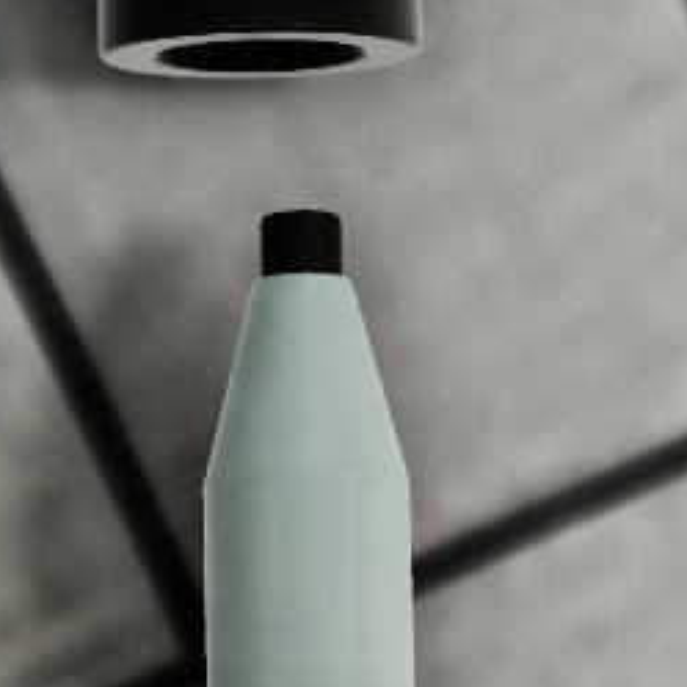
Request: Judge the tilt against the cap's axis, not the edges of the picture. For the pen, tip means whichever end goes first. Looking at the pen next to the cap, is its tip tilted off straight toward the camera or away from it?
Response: Its tip is tilted off away from the camera.

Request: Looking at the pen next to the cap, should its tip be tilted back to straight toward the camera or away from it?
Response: Its tip should be tilted back toward the camera.

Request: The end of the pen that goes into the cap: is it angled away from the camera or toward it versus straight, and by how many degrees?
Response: Away from the camera, 7°

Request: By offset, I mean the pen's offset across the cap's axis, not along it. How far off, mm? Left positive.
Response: -1.8 mm

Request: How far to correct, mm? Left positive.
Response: 1.8 mm

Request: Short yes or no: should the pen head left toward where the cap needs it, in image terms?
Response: Yes
